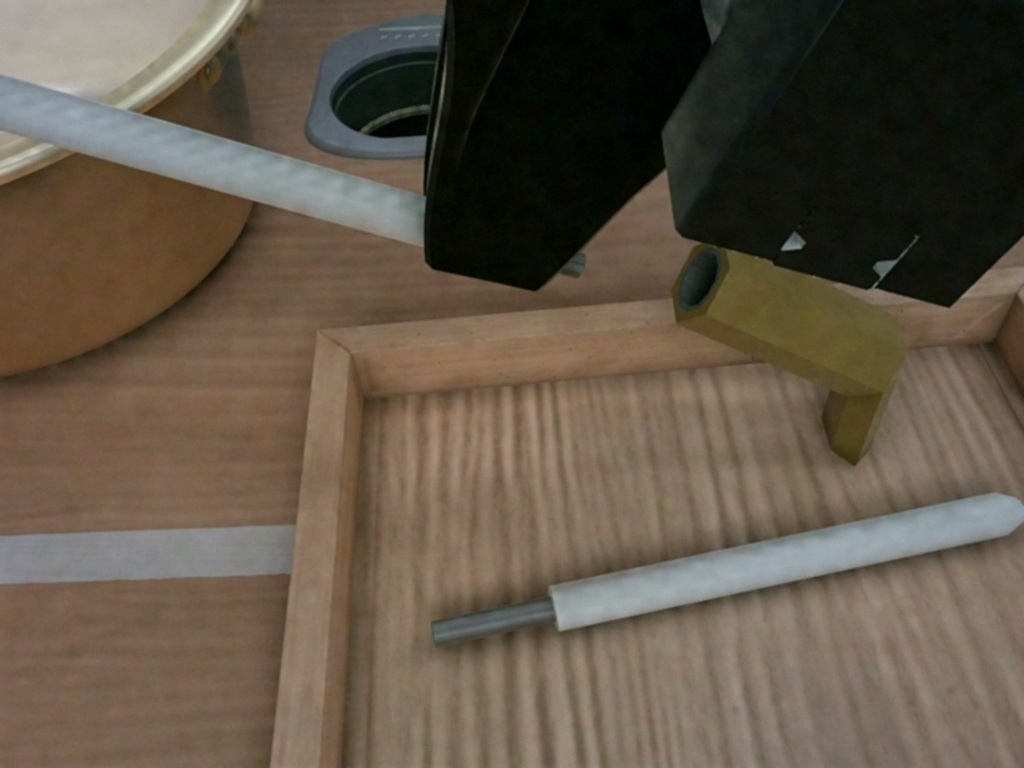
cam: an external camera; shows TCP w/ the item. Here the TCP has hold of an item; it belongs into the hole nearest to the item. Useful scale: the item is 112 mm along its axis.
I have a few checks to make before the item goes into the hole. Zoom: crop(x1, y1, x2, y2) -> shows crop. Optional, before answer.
crop(570, 150, 810, 390)
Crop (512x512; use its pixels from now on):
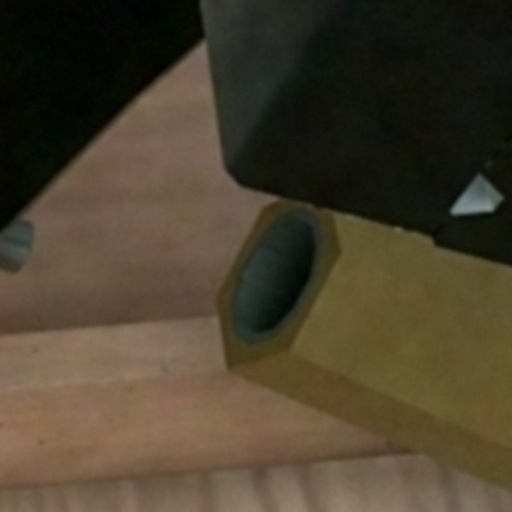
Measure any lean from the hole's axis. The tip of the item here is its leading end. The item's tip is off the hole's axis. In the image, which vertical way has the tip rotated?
Up
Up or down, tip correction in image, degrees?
Down 7°
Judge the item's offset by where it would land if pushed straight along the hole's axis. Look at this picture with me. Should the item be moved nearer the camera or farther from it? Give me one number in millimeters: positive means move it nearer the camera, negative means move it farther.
+8.5 mm
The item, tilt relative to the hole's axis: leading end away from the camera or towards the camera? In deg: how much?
6° towards
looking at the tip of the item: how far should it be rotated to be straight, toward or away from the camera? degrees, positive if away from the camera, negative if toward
+6°
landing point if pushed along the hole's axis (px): [199, 323]
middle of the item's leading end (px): [25, 247]
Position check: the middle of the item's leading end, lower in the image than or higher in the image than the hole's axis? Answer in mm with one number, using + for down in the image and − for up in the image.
6.1
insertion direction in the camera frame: [0.87, 0.32, 0.37]
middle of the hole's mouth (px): [275, 276]
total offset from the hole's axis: 10.4 mm
